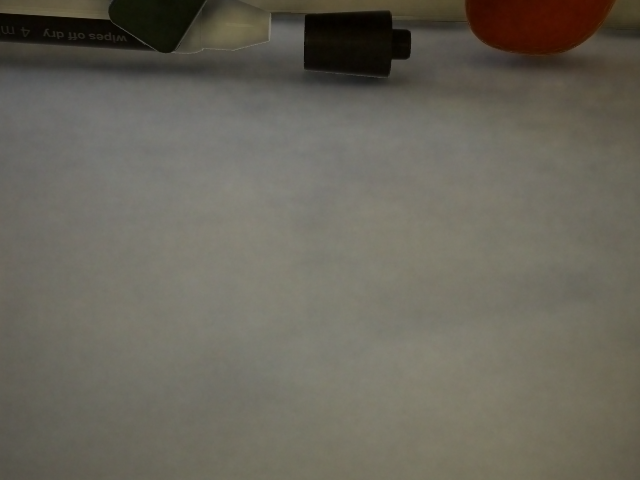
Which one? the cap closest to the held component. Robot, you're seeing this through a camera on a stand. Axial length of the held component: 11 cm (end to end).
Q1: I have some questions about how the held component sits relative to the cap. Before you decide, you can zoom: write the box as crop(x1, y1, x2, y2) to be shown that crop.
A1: crop(180, 0, 340, 160)
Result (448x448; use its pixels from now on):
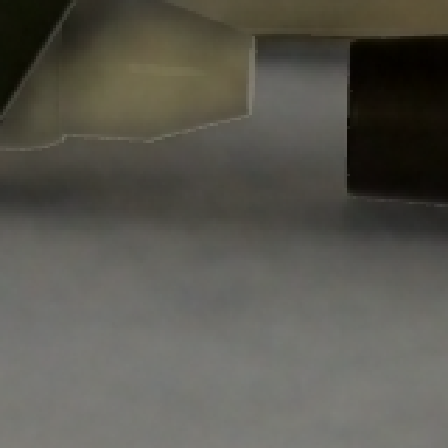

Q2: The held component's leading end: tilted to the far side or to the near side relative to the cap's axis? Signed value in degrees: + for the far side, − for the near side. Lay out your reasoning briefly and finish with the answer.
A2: If it were straight, the held component would be seen about 90° from end-on
It's seen about 95° from end-on
Its back end leans 95 - 90 = 5° to the far side, so its leading end points to the near side
Answer: -5

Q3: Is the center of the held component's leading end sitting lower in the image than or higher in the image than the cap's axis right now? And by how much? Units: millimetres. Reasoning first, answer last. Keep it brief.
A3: Leading end at x=251, y=75, cap at x=348, y=118
Gap along the axis ≈ 9.7 mm
Pushed straight in, it lands at x=348, y=77
Its miss has a component of 40.6 px toward the top of the picture
Scale that way ≈ 10.1 px/mm
Offset = 40.6 / 10.1 = 4.0 mm
Answer: Higher, 4.0 mm

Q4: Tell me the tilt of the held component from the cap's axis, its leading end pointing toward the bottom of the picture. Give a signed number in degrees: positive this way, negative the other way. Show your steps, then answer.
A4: Leading end at x=251, y=75
10 mm back along its center line: x=153, y=69
If it were straight, that would be at x=152, y=73
The difference has a component of 3.8 px toward the top of the picture
At about 10.05 px/mm, that's 3.8 / 10.05 = 0.4 mm
Its back end leans asin(0.4 / 10) = 2° that way, so its leading end points toward the bottom of the picture
Answer: 2

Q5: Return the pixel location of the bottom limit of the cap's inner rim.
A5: x=347, y=193

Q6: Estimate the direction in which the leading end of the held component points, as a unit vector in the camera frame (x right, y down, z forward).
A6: [1.00, 0.07, -0.04]

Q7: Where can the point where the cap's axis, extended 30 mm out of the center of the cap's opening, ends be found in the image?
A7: x=46, y=111
